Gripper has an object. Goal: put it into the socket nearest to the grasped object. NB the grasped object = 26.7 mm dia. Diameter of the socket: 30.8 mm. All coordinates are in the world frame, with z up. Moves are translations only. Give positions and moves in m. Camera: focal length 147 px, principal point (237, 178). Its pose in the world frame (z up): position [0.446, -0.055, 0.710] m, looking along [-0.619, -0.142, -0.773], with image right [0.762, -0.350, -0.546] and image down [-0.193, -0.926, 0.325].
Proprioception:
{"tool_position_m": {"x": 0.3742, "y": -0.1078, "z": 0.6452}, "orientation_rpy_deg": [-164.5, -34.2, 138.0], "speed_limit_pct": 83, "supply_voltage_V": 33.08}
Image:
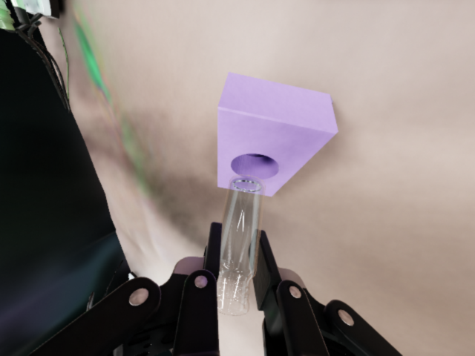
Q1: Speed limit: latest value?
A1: 83%
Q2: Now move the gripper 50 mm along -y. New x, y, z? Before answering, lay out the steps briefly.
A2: Now at {"x": 0.3742, "y": -0.1078, "z": 0.6452}
Move by {"x": 0.0000, "y": -0.0500, "z": 0.0000}
x: 0.3742 + 0.0000 = 0.3742
y: -0.1078 - 0.0500 = -0.1578
z: 0.6452 + 0.0000 = 0.6452
=> {"x": 0.3742, "y": -0.1578, "z": 0.6452}
